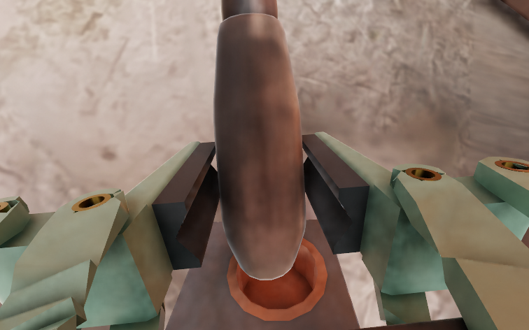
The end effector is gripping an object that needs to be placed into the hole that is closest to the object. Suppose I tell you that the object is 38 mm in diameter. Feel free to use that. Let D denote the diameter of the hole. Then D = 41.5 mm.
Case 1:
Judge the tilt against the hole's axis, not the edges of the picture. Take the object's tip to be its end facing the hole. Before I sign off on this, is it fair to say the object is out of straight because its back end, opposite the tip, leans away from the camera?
Yes

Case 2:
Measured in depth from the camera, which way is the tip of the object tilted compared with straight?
Toward the camera

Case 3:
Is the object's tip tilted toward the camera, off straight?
Yes.

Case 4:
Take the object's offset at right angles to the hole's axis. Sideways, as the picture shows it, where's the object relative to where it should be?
Too far left
